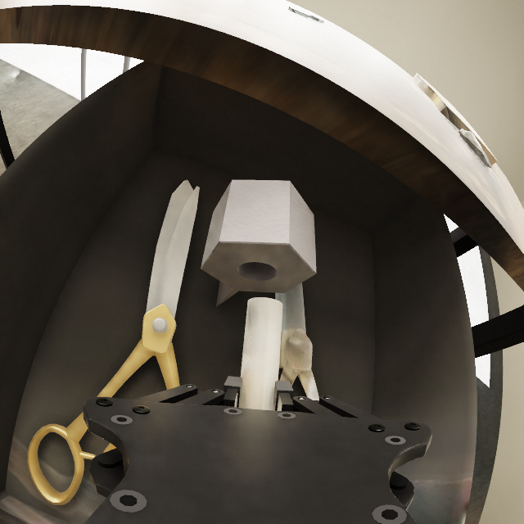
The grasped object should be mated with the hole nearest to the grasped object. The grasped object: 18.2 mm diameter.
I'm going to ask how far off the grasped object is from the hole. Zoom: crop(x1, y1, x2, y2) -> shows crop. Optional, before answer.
crop(150, 250, 400, 500)
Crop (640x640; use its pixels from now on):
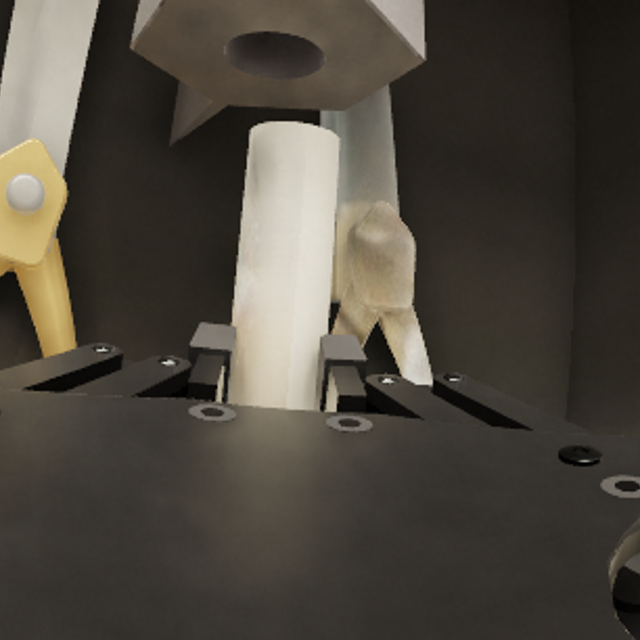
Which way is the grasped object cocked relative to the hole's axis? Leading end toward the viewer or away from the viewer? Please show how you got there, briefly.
If it were straight, the grasped object would be seen about 69° from end-on
It's seen about 73° from end-on
Its tail end leans 73 - 69 = 4° away from the viewer, so its leading end points toward the viewer
So: Toward
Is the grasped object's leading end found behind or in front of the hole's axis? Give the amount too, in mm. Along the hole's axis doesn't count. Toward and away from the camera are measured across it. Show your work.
Leading end at (295, 135), hole at (274, 56)
Gap along the axis ≈ 15.7 mm
Pushed straight in, it lands at (300, 67)
Its miss has a component of 8.2 px away from the viewer
Scale that way ≈ 2.17 px/mm
Offset = 8.2 / 2.17 = 3.8 mm
So: 3.8 mm behind
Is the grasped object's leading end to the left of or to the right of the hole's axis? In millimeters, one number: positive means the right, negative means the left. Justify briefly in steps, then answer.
Leading end at (295, 135), hole at (274, 56)
Gap along the axis ≈ 15.7 mm
Pushed straight in, it lands at (300, 67)
Its miss has a component of 26.3 px to the right
Scale that way ≈ 4.74 px/mm
Offset = 26.3 / 4.74 = 5.5 mm
So: 5.5
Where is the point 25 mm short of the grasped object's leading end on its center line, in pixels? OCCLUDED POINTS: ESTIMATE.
(285, 257)
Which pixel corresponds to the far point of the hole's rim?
(273, 78)
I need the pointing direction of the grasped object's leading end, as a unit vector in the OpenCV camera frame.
[0.08, -0.90, 0.44]
